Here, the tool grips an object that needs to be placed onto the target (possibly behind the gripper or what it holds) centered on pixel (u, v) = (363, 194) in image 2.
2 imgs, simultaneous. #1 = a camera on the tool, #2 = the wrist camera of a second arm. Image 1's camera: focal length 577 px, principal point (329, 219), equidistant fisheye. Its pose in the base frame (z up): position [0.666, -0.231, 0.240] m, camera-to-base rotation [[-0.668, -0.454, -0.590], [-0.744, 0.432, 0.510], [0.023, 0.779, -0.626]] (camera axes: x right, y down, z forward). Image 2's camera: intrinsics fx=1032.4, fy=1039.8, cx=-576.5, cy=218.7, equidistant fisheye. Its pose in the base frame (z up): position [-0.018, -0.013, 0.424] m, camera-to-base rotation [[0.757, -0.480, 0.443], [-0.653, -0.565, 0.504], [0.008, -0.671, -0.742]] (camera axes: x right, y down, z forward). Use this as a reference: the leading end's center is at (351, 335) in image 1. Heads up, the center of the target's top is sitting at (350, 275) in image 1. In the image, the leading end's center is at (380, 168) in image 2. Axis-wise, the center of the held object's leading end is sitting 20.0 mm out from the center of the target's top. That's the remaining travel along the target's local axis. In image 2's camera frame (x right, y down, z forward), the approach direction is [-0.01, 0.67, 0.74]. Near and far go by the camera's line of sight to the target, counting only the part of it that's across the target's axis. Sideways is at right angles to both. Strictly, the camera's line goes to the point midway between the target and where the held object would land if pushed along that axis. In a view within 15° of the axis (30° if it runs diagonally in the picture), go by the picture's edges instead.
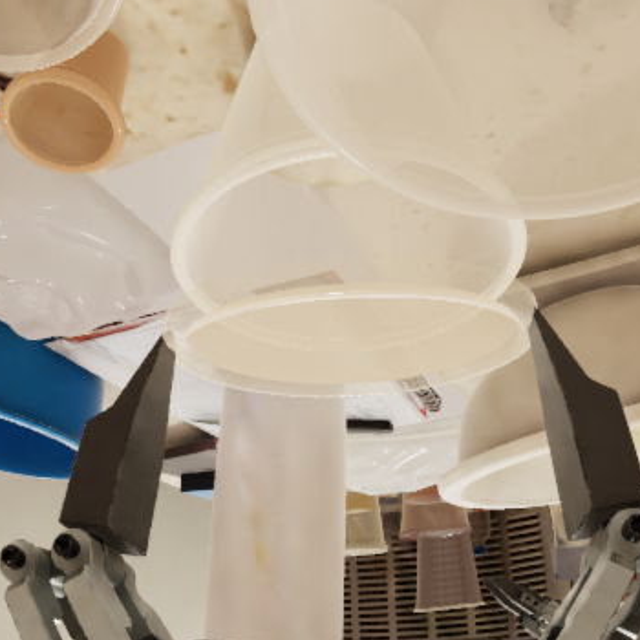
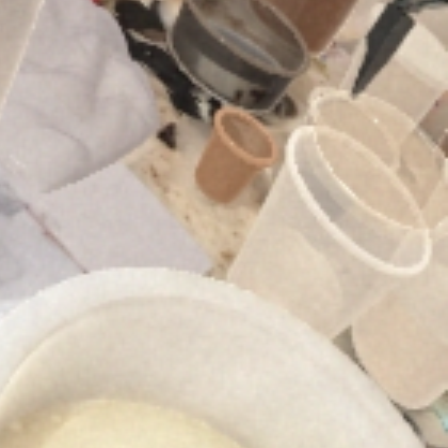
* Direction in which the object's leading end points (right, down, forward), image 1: [-0.03, -0.87, 0.49]
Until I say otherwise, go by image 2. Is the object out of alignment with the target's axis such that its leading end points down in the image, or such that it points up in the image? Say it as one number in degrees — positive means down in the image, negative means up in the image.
4
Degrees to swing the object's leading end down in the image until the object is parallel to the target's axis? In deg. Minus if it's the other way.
-4
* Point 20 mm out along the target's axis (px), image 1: (353, 333)
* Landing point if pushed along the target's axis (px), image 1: (348, 277)
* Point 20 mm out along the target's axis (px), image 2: (381, 168)
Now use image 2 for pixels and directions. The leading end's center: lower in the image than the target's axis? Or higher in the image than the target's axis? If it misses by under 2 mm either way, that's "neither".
neither
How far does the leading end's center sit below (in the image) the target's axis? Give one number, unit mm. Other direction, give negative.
-0.8
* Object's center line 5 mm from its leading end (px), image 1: (352, 351)
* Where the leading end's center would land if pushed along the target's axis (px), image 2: (361, 194)
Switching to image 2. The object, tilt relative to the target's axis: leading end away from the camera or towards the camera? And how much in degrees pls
8 degrees away
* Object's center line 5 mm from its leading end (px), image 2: (384, 161)
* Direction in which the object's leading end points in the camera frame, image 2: [0.16, 0.66, 0.73]
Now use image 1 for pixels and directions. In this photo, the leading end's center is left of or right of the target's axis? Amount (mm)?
0.4 mm left
